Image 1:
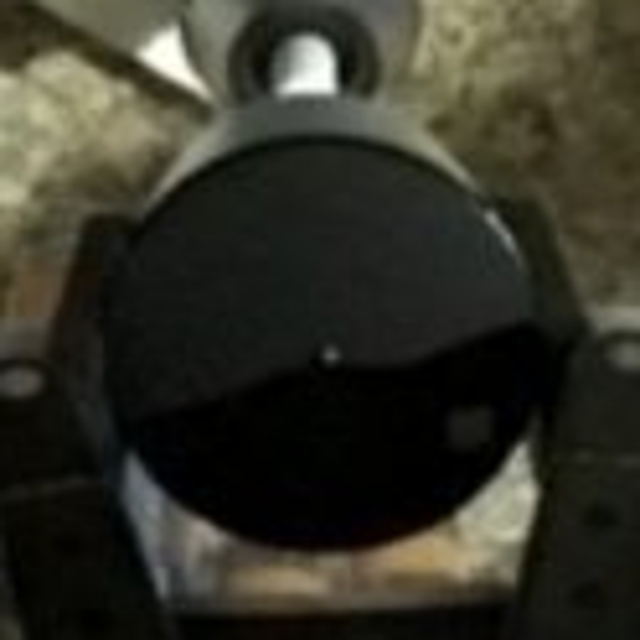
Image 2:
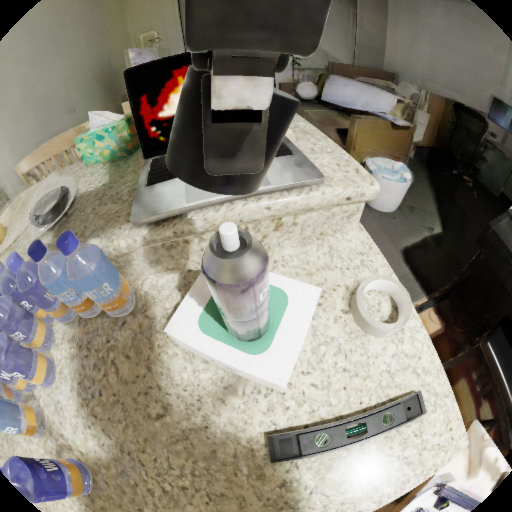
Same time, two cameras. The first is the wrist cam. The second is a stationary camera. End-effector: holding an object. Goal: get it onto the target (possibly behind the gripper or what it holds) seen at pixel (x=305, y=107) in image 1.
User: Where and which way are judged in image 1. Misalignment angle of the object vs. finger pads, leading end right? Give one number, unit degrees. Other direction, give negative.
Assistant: 0
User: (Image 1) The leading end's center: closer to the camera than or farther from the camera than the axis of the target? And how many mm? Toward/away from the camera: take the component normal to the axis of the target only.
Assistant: 0 mm
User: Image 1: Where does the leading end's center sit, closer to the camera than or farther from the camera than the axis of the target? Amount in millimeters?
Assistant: 0 mm
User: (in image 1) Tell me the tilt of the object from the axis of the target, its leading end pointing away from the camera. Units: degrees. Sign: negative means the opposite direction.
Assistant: 25
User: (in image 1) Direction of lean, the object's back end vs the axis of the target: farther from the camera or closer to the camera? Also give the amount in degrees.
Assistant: closer, 25°
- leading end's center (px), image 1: [316, 260]
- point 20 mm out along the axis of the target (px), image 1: [308, 169]
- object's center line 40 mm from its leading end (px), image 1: [320, 339]
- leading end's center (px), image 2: [215, 166]
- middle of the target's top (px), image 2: [227, 227]
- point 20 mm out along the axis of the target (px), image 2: [222, 202]
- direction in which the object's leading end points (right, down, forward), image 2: [-0.36, 0.65, 0.67]
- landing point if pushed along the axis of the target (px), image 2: [227, 227]
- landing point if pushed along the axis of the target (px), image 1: [308, 107]
